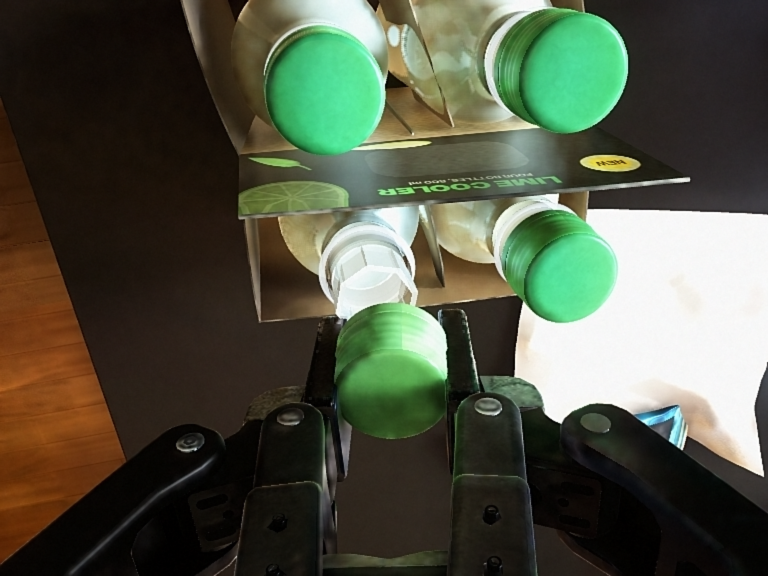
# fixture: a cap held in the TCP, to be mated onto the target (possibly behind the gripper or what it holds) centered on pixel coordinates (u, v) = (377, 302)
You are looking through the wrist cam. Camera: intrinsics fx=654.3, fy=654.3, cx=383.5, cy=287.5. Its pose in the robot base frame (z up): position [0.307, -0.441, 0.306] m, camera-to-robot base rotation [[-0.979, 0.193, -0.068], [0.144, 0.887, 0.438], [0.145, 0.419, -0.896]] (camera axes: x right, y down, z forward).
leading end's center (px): [392, 348]
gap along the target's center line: 12 mm
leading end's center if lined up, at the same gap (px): [384, 325]
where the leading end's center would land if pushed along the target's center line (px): [384, 324]
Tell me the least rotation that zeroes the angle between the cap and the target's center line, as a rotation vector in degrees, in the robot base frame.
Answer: [5, -10, 0]
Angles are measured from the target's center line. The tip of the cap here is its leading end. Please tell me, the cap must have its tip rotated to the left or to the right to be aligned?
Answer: To the left.
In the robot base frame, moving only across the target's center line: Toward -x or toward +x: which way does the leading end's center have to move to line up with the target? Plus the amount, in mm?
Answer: +x, 1 mm
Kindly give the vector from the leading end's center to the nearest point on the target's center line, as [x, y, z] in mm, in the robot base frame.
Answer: [1.0, -6.4, 0.0]
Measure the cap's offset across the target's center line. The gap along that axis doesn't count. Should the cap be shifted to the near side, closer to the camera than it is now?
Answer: Yes
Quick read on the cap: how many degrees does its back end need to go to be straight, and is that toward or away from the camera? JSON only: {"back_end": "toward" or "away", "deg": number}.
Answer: {"back_end": "toward", "deg": 4}
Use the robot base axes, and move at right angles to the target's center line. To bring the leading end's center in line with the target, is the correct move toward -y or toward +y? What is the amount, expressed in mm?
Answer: -y, 6 mm
